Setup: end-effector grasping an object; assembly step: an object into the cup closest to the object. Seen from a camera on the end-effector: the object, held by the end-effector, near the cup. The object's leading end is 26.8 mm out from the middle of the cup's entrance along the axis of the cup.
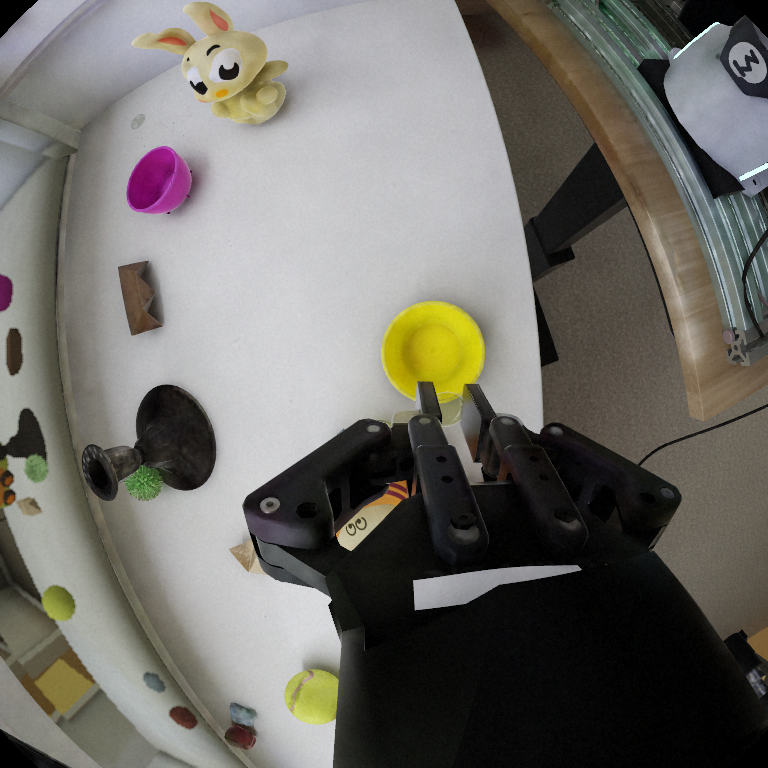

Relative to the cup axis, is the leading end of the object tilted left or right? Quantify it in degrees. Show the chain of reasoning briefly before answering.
Leading end at [444, 406]
10 mm back along its center line: [447, 419]
If it were straight, that would be at [445, 410]
The difference has a component of 2.3 px right
At about 2.14 px/mm, that's 2.3 / 2.14 = 1.1 mm
Its rear end leans asin(1.1 / 10) = 6° that way, so its leading end points left
Answer: Left, 6°
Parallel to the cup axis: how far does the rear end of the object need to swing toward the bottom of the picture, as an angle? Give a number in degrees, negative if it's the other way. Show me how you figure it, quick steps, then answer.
Leading end at [444, 406]
10 mm back along its center line: [447, 419]
If it were straight, that would be at [445, 410]
The difference has a component of 8.6 px toward the bottom of the picture
At about 2.1 px/mm, that's 8.6 / 2.1 = 4.1 mm
Its rear end leans asin(4.1 / 10) = 24° that way, so its leading end points toward the top of the picture
Answer: -24
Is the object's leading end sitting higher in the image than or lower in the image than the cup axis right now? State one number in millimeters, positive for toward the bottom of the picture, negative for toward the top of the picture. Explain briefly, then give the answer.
Leading end at [444, 406], cup at [433, 352]
Gap along the axis ≈ 26.8 mm
Pushed straight in, it lands at [443, 397]
Its miss has a component of 44.9 px toward the bottom of the picture
Scale that way ≈ 1.78 px/mm
Offset = 44.9 / 1.78 = 25.2 mm
Answer: 25.2
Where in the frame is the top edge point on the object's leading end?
[446, 390]
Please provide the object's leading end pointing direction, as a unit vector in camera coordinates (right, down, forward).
[0.01, -0.53, 0.85]
